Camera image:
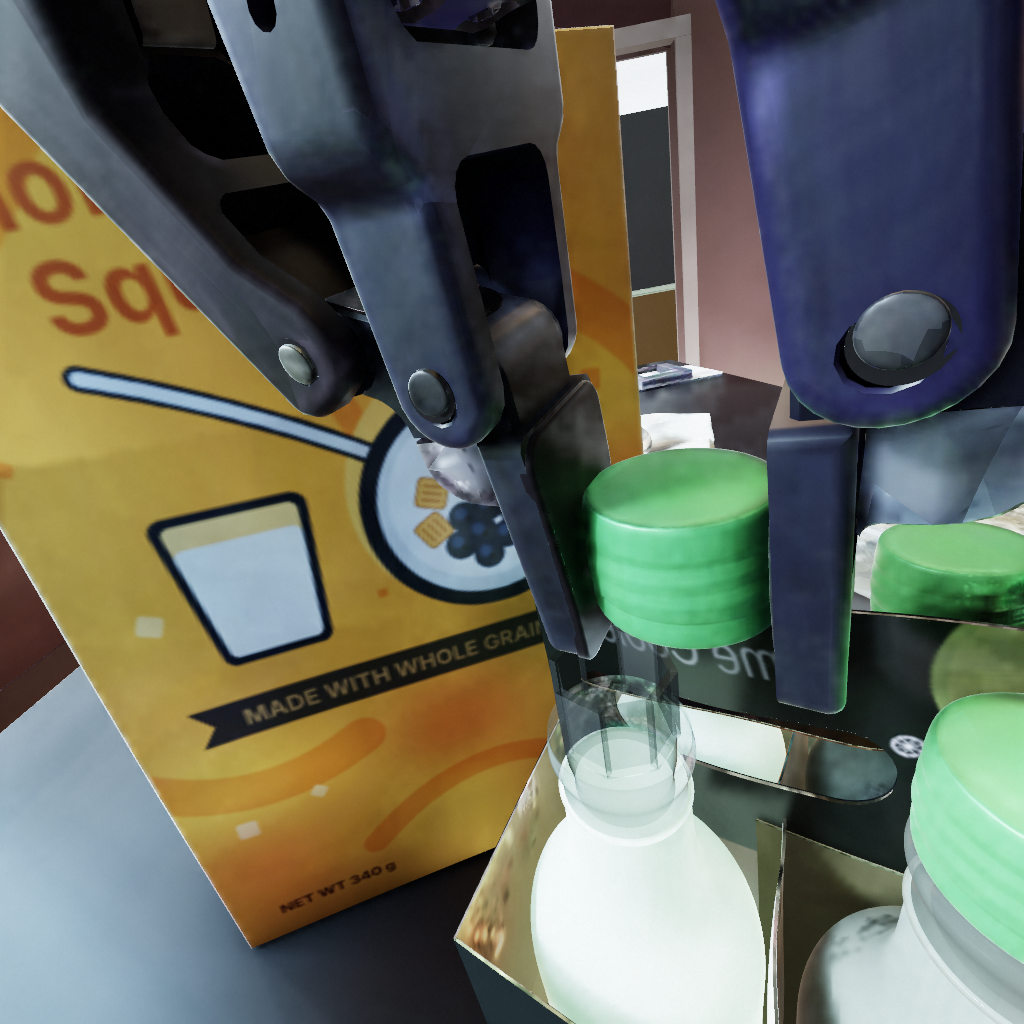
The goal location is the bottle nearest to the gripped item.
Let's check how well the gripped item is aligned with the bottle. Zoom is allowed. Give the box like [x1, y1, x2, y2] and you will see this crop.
[500, 310, 960, 770]
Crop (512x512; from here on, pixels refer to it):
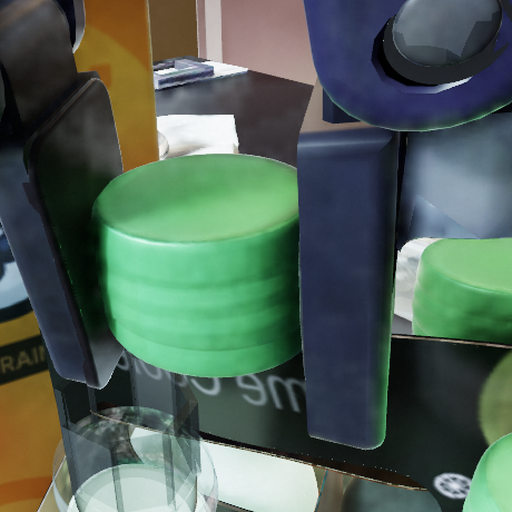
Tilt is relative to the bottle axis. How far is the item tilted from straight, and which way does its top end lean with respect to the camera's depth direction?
4 degrees, top end toward the camera
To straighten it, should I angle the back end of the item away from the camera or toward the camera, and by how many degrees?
Away from the camera, 4 degrees
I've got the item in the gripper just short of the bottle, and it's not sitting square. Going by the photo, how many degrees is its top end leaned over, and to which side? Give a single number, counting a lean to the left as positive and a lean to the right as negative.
2°
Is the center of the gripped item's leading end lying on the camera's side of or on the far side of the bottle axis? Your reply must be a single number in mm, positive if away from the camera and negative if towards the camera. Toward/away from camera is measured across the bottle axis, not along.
-1.9
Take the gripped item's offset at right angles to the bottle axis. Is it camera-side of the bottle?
Yes.
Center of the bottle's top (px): [122, 394]
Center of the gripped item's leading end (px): [205, 312]
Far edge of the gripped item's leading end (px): [194, 260]
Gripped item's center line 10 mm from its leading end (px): [200, 246]
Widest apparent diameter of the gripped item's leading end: 212 px
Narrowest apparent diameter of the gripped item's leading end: 123 px
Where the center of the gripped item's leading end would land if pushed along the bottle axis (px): [209, 403]
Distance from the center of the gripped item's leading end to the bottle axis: 12.2 mm
